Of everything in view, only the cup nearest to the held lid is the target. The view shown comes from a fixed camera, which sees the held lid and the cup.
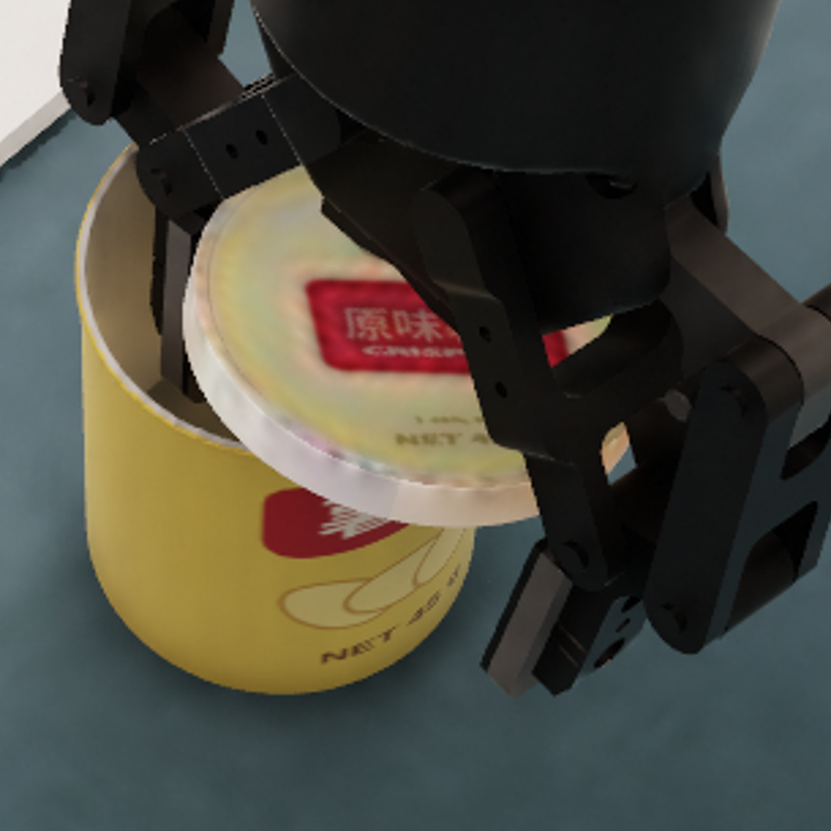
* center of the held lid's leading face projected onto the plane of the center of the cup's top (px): (410, 390)

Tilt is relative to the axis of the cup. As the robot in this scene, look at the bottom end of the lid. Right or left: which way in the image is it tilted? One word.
left
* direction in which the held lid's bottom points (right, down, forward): [-0.18, 0.69, 0.71]
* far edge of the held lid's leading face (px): (415, 182)

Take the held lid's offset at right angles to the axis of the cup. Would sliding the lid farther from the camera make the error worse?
No

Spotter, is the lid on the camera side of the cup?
Yes
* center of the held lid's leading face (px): (414, 348)
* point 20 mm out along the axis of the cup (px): (295, 199)
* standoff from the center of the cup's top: 13.2 mm

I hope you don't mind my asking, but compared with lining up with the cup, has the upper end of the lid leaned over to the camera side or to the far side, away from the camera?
Far side

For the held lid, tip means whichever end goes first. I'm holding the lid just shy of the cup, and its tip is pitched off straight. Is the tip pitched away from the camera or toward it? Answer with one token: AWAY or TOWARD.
TOWARD

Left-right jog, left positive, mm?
19.4 mm
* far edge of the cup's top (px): (306, 81)
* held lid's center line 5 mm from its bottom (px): (421, 325)
